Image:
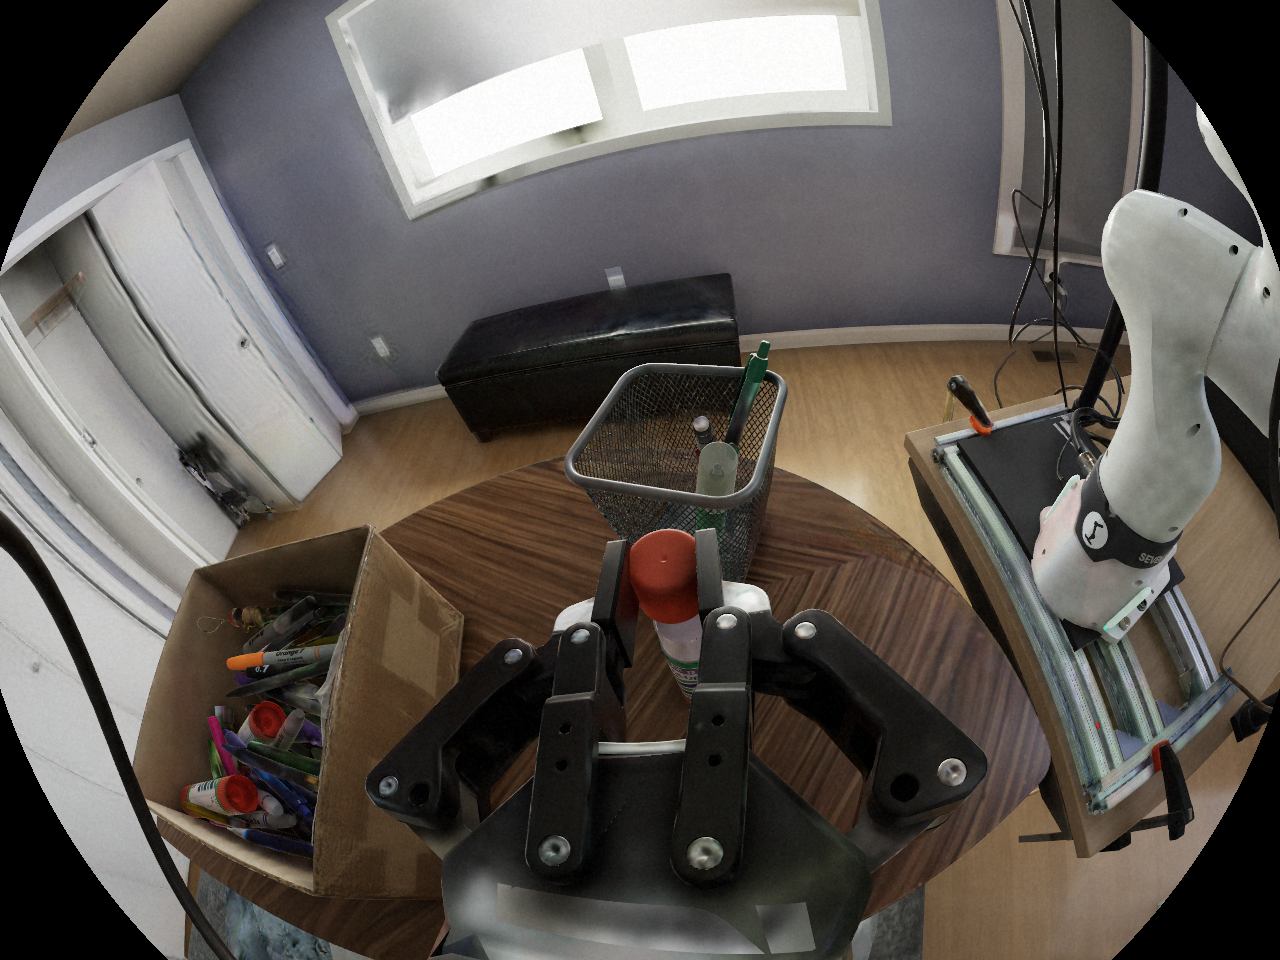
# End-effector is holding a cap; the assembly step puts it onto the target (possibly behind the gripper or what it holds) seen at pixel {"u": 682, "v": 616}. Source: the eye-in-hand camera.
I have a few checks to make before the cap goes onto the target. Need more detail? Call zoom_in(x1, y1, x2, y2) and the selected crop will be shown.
zoom_in(600, 540, 740, 680)
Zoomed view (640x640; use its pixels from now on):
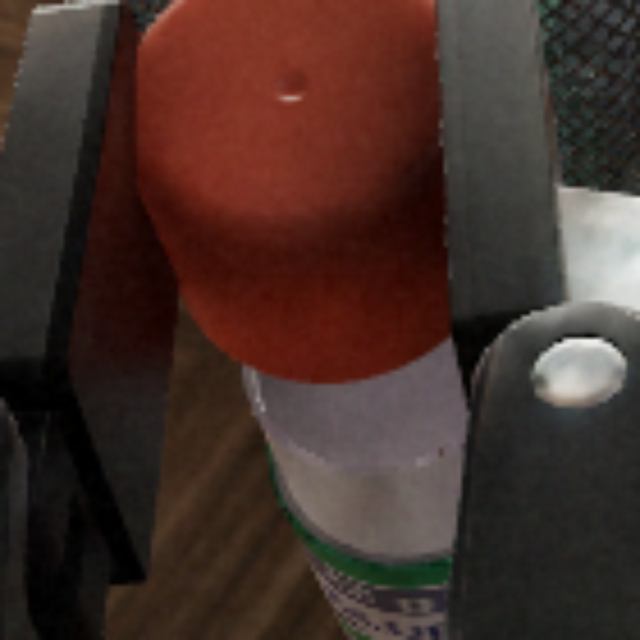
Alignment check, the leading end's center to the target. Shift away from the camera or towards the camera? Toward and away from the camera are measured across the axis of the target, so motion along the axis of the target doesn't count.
towards
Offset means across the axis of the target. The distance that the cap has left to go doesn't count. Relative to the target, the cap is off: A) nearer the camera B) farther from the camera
B
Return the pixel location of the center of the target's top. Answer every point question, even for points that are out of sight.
x=378, y=348
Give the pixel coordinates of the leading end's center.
x=338, y=235
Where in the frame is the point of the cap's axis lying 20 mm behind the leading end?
x=294, y=98
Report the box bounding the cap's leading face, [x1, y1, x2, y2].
[174, 97, 504, 385]
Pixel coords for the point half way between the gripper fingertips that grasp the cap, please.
x=305, y=78
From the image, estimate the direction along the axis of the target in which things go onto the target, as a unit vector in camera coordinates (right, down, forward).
[0.22, 0.67, 0.71]
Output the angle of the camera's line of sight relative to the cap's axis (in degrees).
31°
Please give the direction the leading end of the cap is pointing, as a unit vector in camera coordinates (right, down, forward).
[0.21, 0.68, 0.70]
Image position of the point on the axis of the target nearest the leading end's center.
x=350, y=264
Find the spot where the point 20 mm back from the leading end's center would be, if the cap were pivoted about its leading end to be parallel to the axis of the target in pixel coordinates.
x=293, y=101
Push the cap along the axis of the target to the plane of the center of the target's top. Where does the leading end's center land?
x=366, y=321
